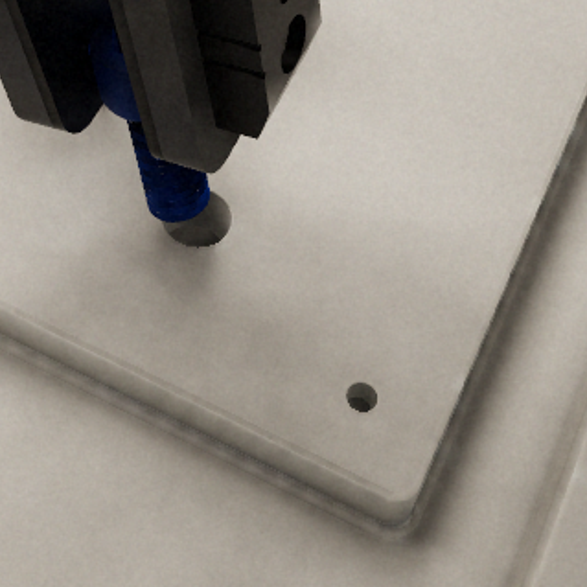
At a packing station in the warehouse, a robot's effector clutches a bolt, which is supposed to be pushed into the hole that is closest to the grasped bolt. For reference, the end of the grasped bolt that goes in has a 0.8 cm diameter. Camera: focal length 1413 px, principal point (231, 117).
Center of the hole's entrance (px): (197, 216)
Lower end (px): (179, 199)
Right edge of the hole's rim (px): (231, 220)
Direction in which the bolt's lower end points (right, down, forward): [0.12, 0.70, 0.70]
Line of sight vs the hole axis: 32°
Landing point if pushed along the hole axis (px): (177, 220)
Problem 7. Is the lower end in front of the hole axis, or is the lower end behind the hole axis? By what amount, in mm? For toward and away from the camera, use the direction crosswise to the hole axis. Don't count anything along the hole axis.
In front, 0.9 mm
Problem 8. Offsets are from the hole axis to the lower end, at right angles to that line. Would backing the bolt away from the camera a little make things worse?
No
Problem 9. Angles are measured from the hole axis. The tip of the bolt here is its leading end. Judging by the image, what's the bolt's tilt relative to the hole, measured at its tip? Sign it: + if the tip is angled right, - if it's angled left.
13°
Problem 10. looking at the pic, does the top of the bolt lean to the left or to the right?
left
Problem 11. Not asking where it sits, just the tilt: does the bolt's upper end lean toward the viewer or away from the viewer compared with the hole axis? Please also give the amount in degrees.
Away, 8°
